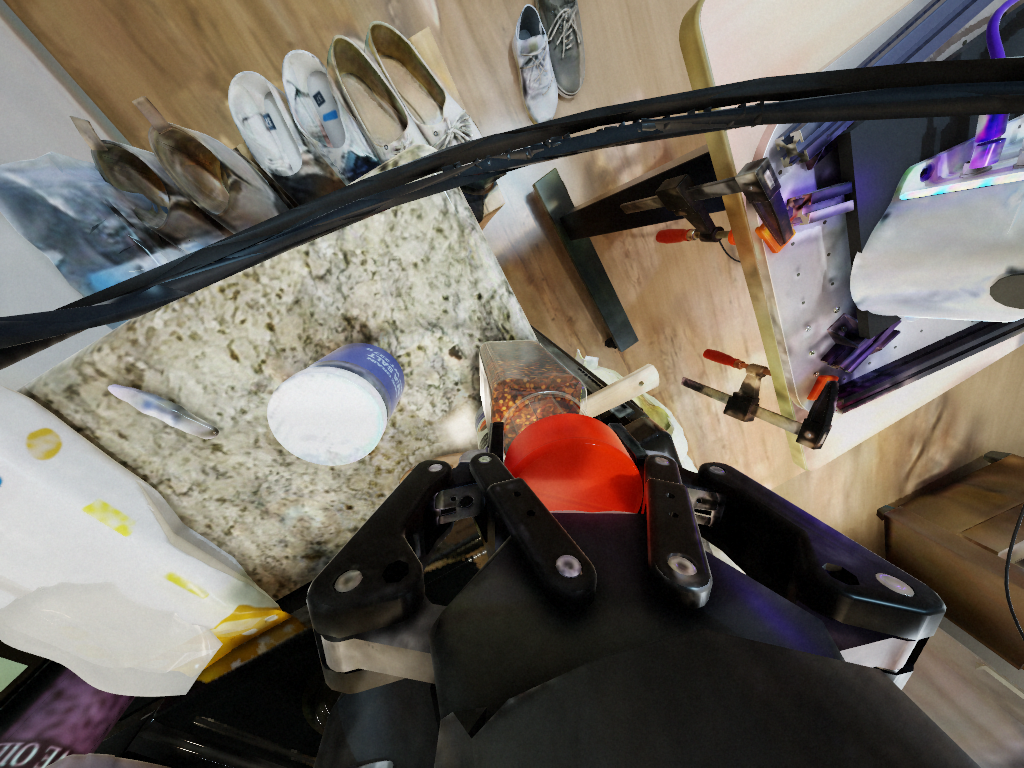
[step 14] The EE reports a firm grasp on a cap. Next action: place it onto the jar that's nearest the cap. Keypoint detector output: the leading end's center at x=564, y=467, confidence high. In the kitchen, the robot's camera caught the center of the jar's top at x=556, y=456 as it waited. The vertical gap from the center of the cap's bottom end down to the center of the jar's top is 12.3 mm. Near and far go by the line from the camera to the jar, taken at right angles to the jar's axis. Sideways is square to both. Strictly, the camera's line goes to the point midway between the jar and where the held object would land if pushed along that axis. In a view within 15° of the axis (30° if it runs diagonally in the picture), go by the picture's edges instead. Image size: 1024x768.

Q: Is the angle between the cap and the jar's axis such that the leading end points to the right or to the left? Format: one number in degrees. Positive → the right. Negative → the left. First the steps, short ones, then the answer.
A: Leading end at x=564, y=467
20 mm back along its center line: x=572, y=498
If it were straight, that would be at x=580, y=498
The difference has a component of 7.5 px to the left
At about 2.48 px/mm, that's 7.5 / 2.48 = 3.0 mm
Its back end leans asin(3.0 / 20) = 9° that way, so its leading end points to the right
Answer: 9
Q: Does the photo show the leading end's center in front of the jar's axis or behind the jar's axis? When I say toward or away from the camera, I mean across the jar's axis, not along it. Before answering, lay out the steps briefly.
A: Leading end at x=564, y=467, jar at x=556, y=456
Gap along the axis ≈ 12.3 mm
Pushed straight on, it lands at x=556, y=452
Its miss has a component of 3.7 px toward the viewer
Scale that way ≈ 1.59 px/mm
Offset = 3.7 / 1.59 = 2.3 mm
Answer: in front
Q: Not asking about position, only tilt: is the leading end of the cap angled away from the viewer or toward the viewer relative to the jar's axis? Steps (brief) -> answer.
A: If it were straight, the cap would be seen about 42° from end-on
It's seen about 38° from end-on
Its back end leans 42 - 38 = 4° toward the viewer, so its leading end points away from the viewer
Answer: away
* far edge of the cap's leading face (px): x=586, y=510
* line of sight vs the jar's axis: 40°
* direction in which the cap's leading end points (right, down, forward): [0.00, -0.36, 0.93]
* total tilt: 10°
